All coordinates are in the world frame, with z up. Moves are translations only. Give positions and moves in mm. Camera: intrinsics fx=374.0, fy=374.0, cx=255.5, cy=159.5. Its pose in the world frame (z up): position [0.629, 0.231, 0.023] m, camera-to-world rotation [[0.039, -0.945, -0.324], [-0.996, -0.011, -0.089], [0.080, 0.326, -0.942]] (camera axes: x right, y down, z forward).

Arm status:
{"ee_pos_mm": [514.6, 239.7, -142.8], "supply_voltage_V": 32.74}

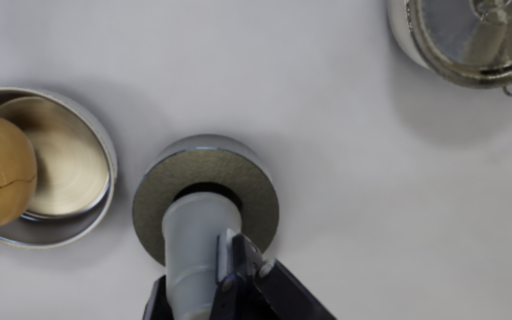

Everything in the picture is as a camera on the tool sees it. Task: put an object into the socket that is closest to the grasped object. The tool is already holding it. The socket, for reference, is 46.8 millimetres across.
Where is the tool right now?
[514.6, 239.7, -142.8]
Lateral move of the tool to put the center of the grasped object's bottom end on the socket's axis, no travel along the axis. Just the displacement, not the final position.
[0.1, -2.6, 0.0]
